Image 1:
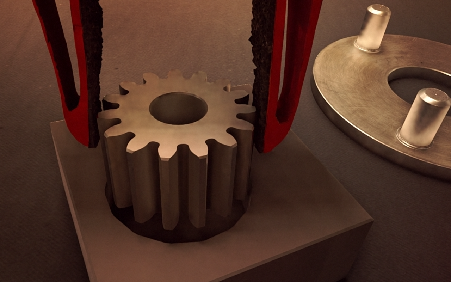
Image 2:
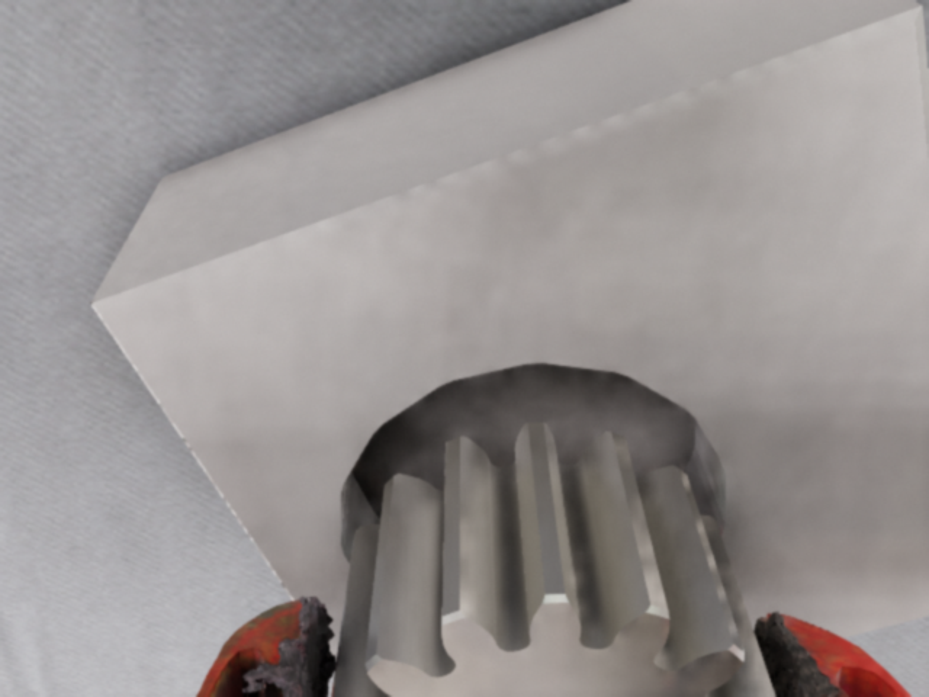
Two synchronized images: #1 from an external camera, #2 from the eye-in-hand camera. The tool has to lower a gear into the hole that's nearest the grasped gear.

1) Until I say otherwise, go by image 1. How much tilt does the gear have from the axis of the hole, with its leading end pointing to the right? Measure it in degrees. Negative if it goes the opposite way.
+2
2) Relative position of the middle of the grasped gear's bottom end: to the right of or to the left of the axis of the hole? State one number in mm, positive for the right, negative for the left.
-0.1
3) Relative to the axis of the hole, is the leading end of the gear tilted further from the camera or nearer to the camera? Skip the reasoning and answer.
Nearer
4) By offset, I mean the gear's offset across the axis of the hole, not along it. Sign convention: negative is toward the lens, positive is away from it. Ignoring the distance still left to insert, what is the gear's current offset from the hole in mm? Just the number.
-2.3
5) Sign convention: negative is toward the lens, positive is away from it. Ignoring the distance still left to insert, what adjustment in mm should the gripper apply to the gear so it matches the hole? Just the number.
2.3
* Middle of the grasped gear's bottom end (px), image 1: (179, 176)
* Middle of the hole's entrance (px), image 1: (180, 182)
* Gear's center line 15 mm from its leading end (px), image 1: (179, 137)
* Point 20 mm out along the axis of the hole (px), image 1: (181, 134)
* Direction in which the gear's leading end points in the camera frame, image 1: [-0.05, 0.78, 0.62]
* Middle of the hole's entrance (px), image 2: (533, 524)
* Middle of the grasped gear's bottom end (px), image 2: (535, 570)
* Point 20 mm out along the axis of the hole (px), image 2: (552, 662)
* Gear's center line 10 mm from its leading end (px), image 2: (541, 637)
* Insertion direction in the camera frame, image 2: [-0.04, -0.55, 0.84]
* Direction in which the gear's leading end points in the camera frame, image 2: [0.00, -0.51, 0.86]
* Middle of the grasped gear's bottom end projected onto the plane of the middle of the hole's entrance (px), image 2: (530, 538)
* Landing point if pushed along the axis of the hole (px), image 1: (179, 188)
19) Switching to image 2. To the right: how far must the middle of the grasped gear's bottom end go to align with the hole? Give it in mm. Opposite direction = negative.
+0.6
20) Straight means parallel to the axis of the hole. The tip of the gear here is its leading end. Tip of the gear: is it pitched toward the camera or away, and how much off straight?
Away, 2°
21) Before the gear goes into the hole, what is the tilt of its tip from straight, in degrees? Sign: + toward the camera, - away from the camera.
-2°
